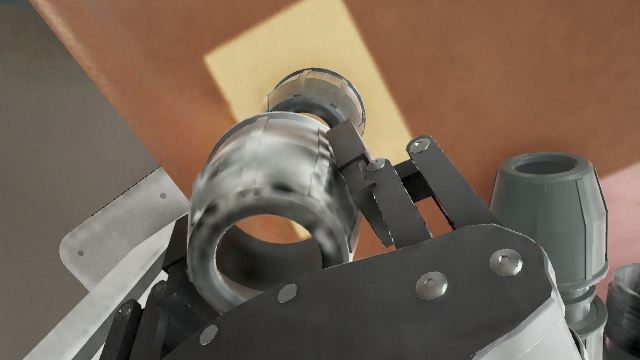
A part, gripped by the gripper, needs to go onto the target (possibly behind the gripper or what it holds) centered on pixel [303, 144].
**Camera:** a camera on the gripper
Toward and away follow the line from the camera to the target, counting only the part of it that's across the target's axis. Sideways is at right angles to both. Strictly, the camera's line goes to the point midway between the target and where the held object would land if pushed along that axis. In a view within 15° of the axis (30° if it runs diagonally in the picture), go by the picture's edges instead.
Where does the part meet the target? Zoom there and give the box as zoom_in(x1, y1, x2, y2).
zoom_in(150, 50, 410, 310)
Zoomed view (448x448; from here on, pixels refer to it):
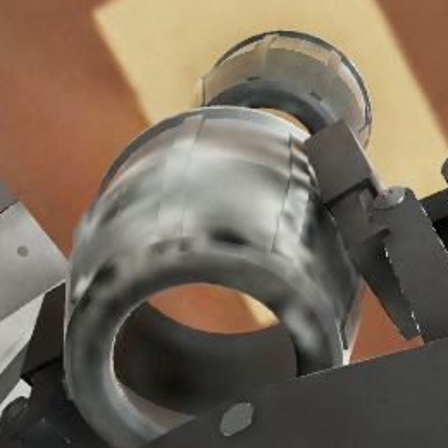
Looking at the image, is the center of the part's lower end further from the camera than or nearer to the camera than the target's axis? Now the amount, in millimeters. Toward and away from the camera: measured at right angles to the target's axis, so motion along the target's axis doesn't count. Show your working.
Leading end at (227, 234), target at (264, 162)
Gap along the axis ≈ 31.7 mm
Pushed straight on, it lands at (251, 183)
Its miss has a component of 24.9 px further from the camera
Scale that way ≈ 4.42 px/mm
Offset = 24.9 / 4.42 = 5.6 mm
Final answer: Further, 5.6 mm
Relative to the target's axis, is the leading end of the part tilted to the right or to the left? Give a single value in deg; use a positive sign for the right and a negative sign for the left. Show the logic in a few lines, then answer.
Leading end at (227, 234)
30 mm back along its center line: (213, 312)
If it were straight, that would be at (191, 308)
The difference has a component of 21.6 px to the right
At about 7.07 px/mm, that's 21.6 / 7.07 = 3.1 mm
Its back end leans asin(3.1 / 30) = 6° that way, so its leading end points to the left
Final answer: -6
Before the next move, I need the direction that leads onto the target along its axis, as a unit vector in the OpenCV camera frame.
[0.09, -0.33, 0.94]
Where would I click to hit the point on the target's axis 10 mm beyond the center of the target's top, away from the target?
(258, 175)
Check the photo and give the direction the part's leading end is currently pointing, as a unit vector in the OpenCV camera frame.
[-0.02, -0.36, 0.93]
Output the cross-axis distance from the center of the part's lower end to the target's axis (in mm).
5.7 mm
